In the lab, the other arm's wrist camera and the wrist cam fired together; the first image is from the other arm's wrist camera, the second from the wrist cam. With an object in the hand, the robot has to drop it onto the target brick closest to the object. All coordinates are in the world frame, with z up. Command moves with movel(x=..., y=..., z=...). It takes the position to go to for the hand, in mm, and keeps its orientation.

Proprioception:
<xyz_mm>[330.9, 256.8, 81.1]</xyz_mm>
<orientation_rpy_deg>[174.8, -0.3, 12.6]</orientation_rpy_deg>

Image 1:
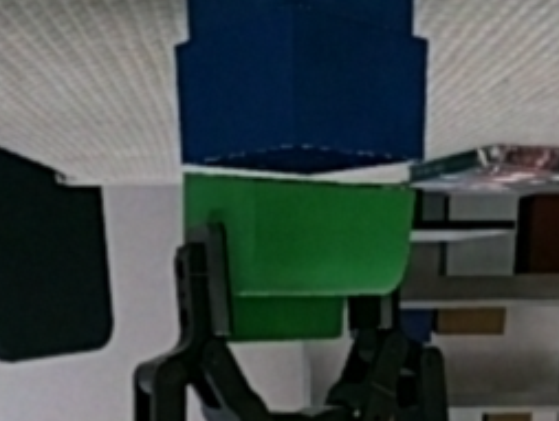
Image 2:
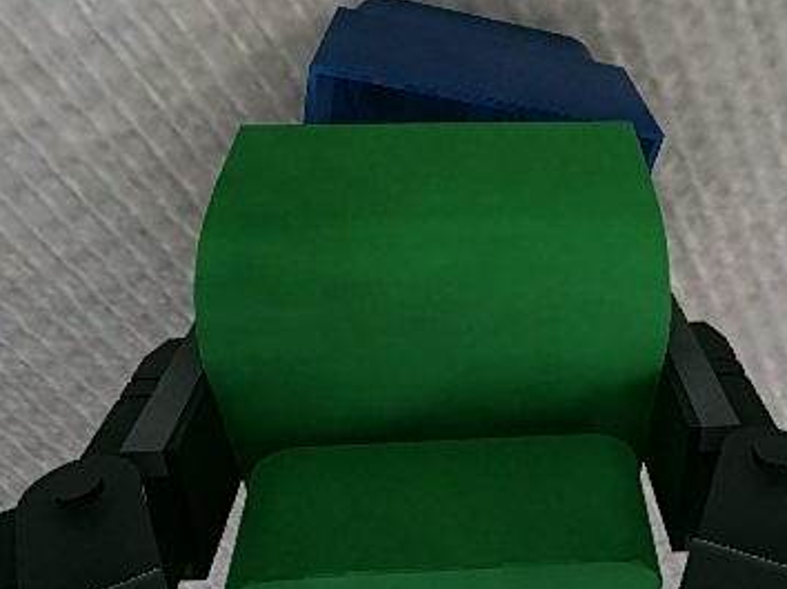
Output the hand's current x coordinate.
330.9 mm
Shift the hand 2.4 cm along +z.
movel(x=330.9, y=256.8, z=105.1)
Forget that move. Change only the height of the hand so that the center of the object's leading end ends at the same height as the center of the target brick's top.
movel(x=330.9, y=256.8, z=75.3)
